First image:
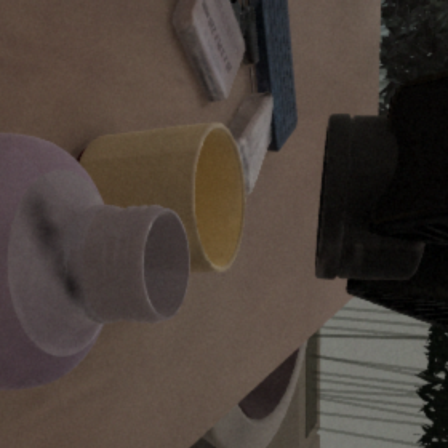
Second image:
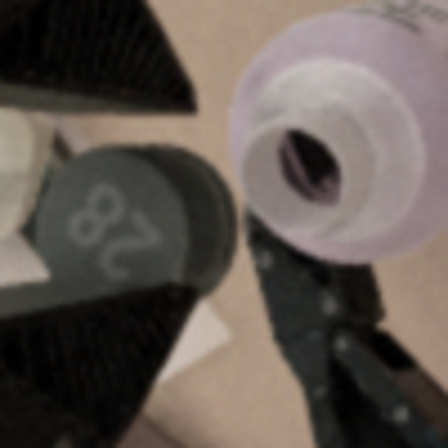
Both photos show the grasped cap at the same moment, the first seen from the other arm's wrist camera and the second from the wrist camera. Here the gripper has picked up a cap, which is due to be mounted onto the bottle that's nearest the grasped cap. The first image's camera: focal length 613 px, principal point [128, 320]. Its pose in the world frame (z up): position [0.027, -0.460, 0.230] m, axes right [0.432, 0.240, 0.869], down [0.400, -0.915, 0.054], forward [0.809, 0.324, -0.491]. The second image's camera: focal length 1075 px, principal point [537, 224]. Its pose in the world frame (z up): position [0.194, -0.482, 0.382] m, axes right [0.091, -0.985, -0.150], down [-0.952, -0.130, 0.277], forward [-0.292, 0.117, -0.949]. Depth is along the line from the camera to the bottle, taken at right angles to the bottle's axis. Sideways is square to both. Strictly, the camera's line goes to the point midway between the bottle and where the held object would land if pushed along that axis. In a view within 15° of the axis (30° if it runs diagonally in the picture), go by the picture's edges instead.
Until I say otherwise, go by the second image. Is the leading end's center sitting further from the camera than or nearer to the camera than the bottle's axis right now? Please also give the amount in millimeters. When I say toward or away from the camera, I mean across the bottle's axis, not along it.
Further, 12.4 mm
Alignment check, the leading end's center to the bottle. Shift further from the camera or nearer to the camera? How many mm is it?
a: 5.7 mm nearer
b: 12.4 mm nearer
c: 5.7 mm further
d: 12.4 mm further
b
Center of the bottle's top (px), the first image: [167, 264]
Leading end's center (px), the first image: [321, 198]
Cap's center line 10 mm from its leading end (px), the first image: [377, 199]
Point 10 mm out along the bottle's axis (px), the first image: [211, 265]
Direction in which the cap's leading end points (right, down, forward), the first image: [-0.96, -0.08, 0.26]
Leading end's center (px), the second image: [164, 227]
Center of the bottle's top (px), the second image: [293, 179]
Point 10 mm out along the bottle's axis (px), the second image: [275, 191]
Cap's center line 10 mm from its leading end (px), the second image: [133, 229]
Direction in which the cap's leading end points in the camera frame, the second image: [0.20, -0.04, 0.98]
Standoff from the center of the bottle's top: 30.9 mm
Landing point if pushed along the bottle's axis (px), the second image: [234, 186]
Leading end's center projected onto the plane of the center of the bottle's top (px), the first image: [175, 204]
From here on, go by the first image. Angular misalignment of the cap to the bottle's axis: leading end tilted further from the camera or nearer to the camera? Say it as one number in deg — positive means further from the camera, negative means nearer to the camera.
-14
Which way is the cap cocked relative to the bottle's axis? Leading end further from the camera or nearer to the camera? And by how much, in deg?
Nearer, 14 deg
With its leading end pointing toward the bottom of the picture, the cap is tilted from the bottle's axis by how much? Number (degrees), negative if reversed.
-3
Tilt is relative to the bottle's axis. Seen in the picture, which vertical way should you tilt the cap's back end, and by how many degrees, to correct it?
Up, 3°
